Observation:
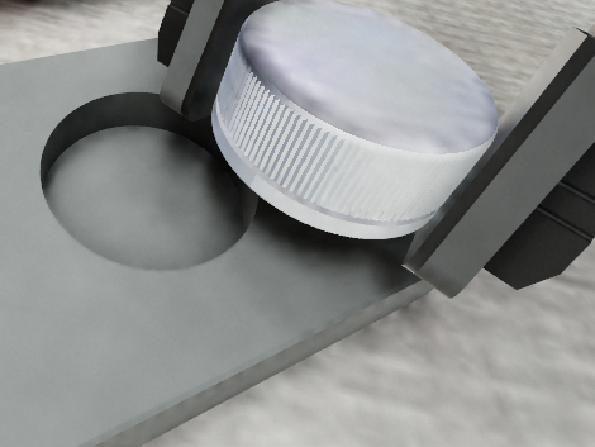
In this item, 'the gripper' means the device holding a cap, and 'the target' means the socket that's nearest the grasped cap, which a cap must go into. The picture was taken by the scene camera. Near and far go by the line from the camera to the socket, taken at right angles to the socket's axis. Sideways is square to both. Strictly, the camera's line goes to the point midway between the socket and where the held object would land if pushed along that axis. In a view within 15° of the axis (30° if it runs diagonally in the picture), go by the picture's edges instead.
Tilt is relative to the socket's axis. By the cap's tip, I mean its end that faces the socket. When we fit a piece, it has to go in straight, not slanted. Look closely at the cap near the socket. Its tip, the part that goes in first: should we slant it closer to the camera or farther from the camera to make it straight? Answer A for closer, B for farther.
B
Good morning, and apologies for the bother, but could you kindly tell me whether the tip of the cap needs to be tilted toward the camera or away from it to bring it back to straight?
Away
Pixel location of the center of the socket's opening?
x=151, y=167
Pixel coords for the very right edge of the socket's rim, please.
x=255, y=211
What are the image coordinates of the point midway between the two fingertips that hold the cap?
x=317, y=145
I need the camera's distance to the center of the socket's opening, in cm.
9.4 cm
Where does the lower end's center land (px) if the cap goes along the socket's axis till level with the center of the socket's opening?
x=299, y=182
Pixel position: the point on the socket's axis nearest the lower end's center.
x=161, y=122
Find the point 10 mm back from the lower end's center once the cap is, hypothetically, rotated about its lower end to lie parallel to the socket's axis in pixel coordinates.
x=345, y=100
